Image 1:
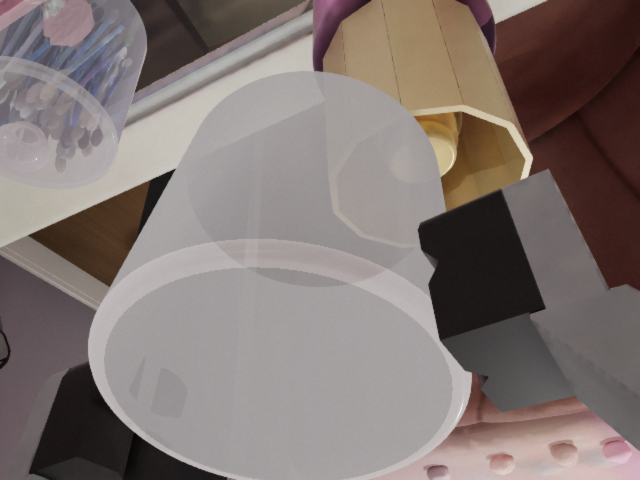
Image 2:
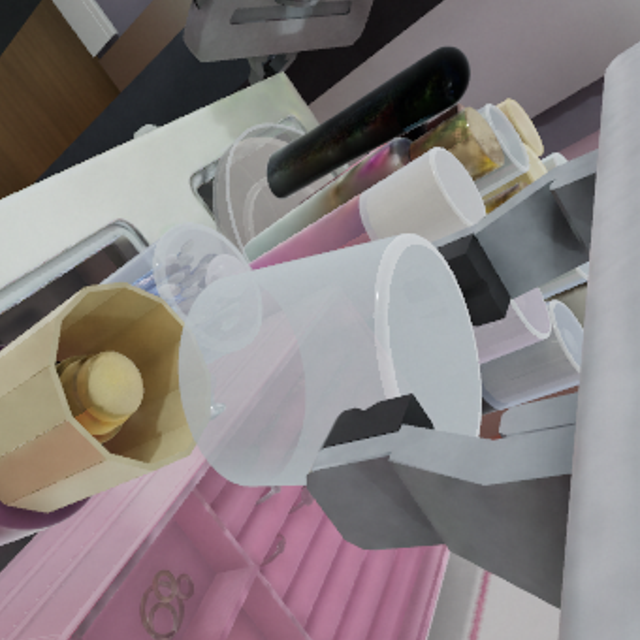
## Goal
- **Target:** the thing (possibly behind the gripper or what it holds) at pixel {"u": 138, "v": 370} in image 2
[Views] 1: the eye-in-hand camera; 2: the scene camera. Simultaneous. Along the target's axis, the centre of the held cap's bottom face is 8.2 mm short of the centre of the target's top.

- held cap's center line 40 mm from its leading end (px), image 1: (287,358)
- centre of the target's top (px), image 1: (427,187)

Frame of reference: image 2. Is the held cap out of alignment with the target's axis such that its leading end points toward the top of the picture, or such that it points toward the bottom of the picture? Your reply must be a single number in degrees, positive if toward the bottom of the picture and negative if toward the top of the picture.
-14.3
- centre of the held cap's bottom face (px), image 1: (312,194)
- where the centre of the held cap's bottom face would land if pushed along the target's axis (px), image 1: (311,164)
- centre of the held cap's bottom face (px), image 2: (248,378)
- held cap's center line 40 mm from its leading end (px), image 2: (409,357)
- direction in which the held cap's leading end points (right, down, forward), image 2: [-0.78, 0.19, 0.60]

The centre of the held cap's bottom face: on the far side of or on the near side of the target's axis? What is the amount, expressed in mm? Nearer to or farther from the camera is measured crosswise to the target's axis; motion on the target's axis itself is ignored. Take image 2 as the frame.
far side, 22.5 mm

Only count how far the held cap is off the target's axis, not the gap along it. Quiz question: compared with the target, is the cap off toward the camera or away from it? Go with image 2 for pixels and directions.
Away from it

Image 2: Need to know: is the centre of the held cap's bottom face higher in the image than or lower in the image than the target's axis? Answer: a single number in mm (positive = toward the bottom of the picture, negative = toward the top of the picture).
12.9

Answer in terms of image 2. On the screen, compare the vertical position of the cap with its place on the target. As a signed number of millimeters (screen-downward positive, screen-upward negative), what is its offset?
+12.9 mm
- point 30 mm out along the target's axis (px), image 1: (452,308)
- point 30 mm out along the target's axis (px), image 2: (230,318)

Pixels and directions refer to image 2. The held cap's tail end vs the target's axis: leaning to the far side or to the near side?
far side

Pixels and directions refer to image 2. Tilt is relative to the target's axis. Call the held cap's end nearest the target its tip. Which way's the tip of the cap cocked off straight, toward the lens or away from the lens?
Toward
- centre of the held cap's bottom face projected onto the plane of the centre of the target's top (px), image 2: (225,388)

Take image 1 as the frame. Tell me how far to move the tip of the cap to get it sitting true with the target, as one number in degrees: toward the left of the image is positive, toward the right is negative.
3.2°
